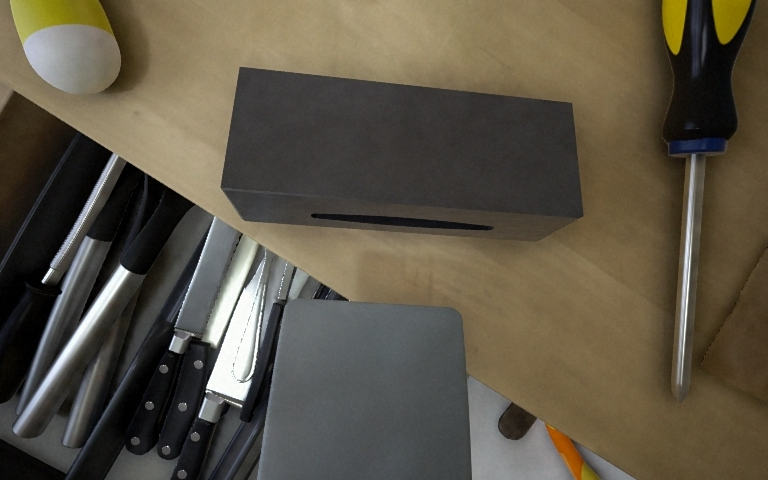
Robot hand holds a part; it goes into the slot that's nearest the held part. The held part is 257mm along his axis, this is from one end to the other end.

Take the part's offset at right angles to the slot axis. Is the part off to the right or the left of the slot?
It's off to the left.
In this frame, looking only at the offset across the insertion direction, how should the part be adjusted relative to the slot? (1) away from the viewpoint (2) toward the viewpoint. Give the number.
1
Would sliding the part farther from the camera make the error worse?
No
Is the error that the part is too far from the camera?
No
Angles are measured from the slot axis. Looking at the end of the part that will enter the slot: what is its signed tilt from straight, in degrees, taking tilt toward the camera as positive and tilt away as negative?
-3.8°
